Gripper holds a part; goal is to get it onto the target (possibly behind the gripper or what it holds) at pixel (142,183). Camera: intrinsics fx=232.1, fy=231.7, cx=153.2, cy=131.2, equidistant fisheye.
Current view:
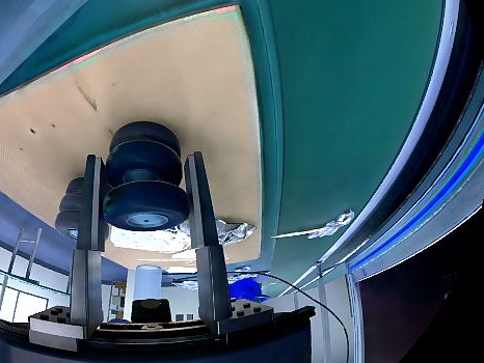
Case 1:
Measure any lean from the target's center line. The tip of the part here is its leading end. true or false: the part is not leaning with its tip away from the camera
true

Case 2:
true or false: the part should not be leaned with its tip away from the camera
false

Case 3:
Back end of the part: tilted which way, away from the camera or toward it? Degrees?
Away from the camera, 4°

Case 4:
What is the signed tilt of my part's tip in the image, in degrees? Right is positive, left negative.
-7°

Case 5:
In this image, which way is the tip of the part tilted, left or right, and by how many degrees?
Left, 7 degrees

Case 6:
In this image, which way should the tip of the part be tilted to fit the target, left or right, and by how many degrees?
Right, 7 degrees

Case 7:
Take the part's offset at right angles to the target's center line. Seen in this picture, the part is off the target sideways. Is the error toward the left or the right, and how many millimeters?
Toward the right, 2.5 mm

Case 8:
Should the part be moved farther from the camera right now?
Yes
